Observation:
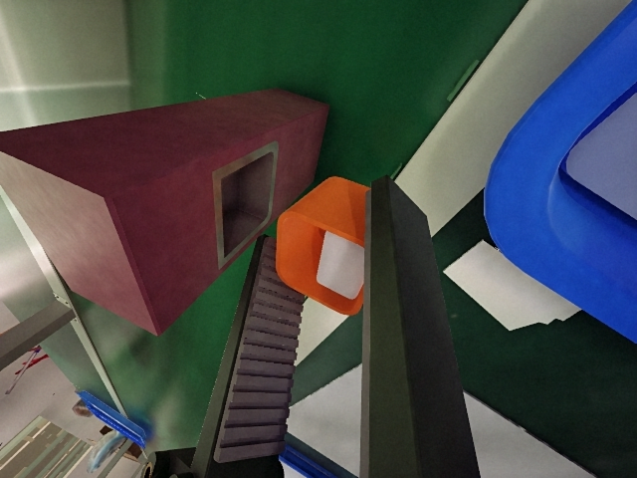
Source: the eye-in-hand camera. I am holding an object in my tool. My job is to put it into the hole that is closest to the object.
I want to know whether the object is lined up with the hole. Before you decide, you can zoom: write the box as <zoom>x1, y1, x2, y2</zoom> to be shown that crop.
<zoom>160, 100, 400, 340</zoom>
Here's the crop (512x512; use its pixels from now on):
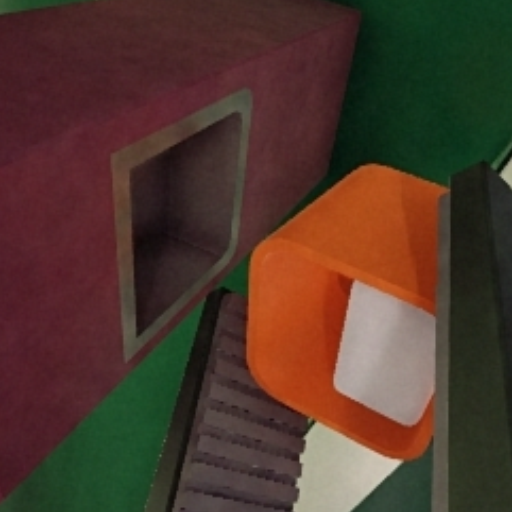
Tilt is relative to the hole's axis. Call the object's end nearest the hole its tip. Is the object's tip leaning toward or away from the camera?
It's leaning away from the camera.
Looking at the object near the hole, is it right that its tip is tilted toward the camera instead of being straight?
No
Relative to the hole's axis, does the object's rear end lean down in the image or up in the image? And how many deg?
down, 2°
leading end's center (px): (300, 264)
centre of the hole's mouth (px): (191, 219)
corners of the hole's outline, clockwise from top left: (129, 169), (243, 106), (229, 250), (136, 338)
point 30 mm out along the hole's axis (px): (340, 280)
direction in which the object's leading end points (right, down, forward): [-0.87, -0.39, 0.28]
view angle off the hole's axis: 64°
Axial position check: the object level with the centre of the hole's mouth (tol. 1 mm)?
no
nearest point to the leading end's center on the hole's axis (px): (301, 264)
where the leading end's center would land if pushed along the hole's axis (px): (190, 220)
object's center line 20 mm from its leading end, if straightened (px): (406, 307)
